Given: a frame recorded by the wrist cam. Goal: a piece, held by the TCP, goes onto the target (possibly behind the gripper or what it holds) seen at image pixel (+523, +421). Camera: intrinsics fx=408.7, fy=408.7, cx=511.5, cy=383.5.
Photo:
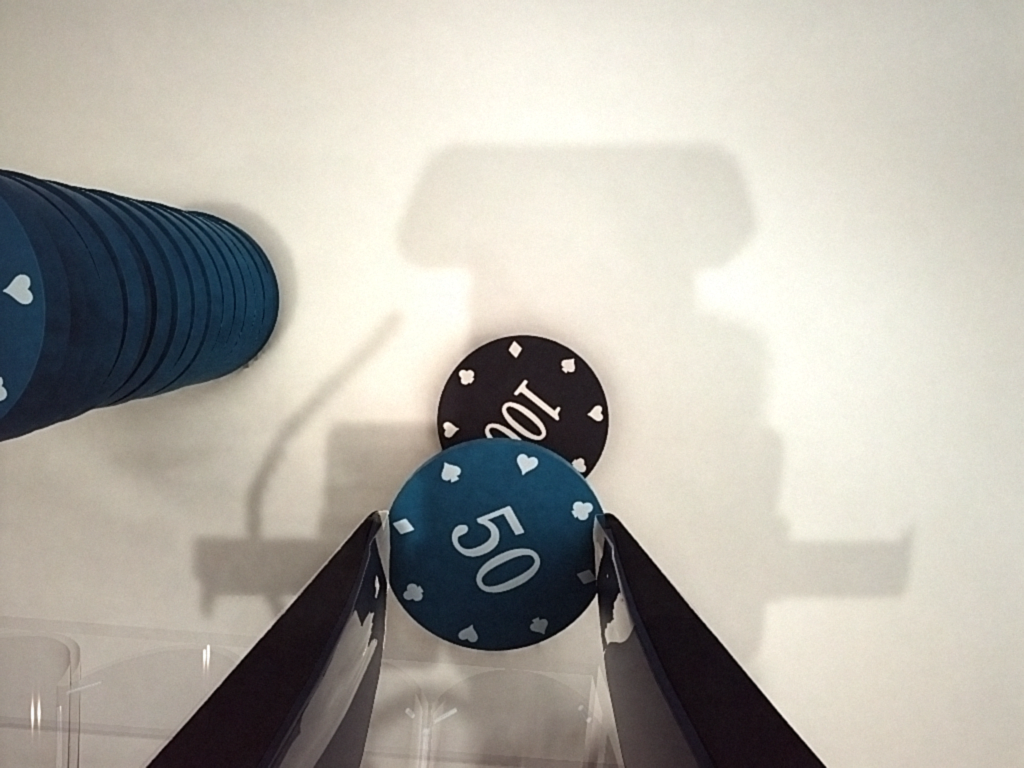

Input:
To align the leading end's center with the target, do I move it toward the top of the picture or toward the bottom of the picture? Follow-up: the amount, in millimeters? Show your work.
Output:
Leading end at (496, 542), target at (523, 421)
Gap along the axis ≈ 20.5 mm
Pushed straight on, it lands at (499, 501)
Its miss has a component of 79.3 px toward the bottom of the picture
Scale that way ≈ 4.38 px/mm
Offset = 79.3 / 4.38 = 18.1 mm
Answer: up, 18.1 mm
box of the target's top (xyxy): [436, 335, 609, 505]
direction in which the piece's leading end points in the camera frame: [-0.02, -0.17, 0.98]
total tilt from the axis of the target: 6°
